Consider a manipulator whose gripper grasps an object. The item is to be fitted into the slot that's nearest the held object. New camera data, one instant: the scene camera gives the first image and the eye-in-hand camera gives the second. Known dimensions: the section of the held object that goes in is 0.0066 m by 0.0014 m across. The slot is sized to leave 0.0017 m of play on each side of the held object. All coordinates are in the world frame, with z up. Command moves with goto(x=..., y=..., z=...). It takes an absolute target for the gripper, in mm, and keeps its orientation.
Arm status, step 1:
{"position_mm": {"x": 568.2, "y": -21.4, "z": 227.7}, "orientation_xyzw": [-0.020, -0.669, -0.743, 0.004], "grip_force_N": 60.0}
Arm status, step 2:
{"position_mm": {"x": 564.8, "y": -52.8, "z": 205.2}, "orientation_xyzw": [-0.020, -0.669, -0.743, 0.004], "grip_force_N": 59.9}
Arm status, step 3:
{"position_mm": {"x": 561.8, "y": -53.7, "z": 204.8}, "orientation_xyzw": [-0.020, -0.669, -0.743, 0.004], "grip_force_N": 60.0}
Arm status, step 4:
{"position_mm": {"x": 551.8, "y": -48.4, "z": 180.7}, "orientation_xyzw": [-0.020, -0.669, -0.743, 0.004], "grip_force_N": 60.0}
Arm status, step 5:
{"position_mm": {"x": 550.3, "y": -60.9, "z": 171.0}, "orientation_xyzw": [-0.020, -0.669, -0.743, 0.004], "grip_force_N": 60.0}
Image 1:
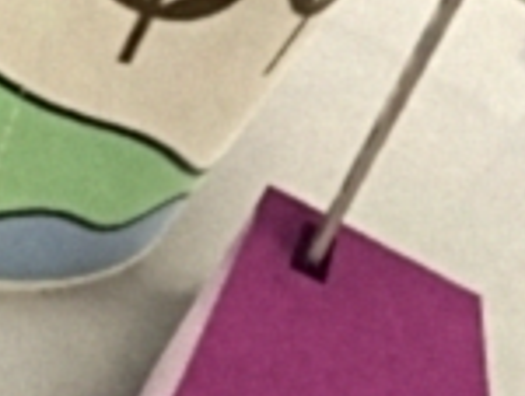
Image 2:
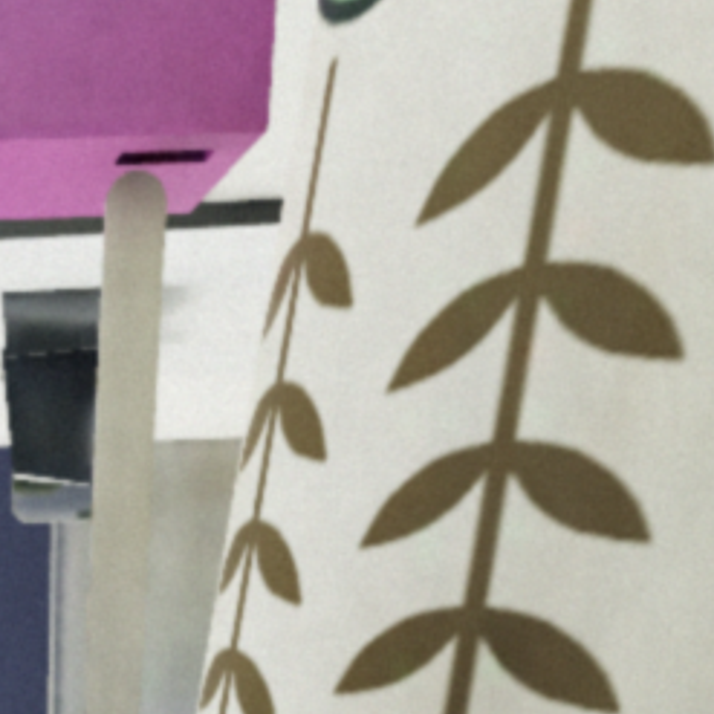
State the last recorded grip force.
60.0 N

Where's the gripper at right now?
{"x": 550.3, "y": -60.9, "z": 171.0}

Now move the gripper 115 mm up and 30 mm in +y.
goto(x=550.3, y=-30.9, z=286.0)

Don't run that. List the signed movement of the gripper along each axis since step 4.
{"x": -1.5, "y": -12.5, "z": -9.7}

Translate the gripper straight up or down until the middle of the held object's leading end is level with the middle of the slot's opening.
goto(x=550.3, y=-60.9, z=169.7)
